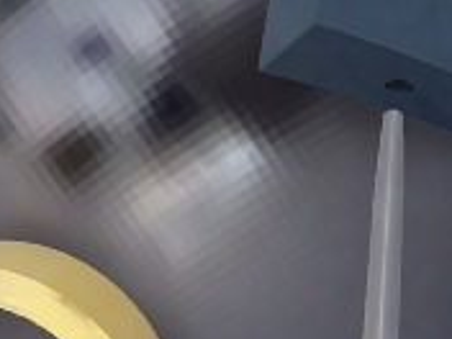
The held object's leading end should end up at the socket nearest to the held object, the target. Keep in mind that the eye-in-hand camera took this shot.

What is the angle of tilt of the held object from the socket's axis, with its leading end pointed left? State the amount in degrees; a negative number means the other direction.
2.3
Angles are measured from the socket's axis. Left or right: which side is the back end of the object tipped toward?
Right
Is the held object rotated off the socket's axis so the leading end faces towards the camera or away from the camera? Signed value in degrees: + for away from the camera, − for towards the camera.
-0.3
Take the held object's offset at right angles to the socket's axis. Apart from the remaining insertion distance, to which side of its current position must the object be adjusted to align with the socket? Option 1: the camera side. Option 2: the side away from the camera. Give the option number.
2
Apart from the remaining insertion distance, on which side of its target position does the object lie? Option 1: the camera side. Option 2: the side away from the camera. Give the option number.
1
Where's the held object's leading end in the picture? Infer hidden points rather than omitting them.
[392, 113]
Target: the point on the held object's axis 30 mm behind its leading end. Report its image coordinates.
[383, 275]
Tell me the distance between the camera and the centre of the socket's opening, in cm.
14.7 cm
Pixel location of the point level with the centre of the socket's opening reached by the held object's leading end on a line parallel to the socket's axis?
[397, 71]
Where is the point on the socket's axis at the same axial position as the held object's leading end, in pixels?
[396, 127]
